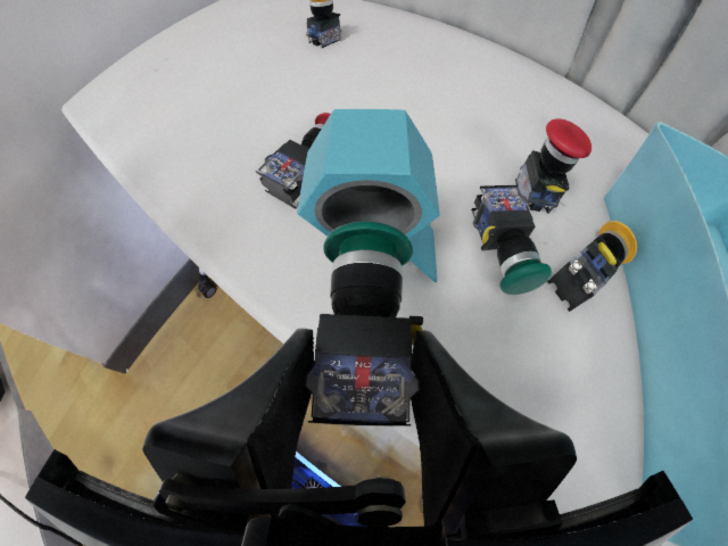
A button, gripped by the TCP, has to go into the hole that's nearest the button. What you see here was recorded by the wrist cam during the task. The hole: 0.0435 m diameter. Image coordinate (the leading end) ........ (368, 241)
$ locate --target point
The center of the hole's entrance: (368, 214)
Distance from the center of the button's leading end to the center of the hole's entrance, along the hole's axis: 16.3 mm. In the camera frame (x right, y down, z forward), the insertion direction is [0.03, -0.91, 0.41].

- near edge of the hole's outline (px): (368, 185)
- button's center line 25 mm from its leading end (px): (365, 294)
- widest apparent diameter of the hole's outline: 93 px
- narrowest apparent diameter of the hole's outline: 53 px
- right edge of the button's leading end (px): (408, 243)
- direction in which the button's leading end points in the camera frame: [0.05, -0.90, 0.43]
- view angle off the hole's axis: 56°
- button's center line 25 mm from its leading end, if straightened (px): (366, 295)
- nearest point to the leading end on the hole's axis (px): (367, 245)
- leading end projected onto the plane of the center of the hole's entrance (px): (369, 210)

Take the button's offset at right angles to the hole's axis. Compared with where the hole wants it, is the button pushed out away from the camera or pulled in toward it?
Pulled in

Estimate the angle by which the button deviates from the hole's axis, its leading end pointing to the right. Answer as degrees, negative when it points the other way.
+1

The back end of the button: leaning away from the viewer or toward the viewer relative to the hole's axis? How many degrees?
1° toward
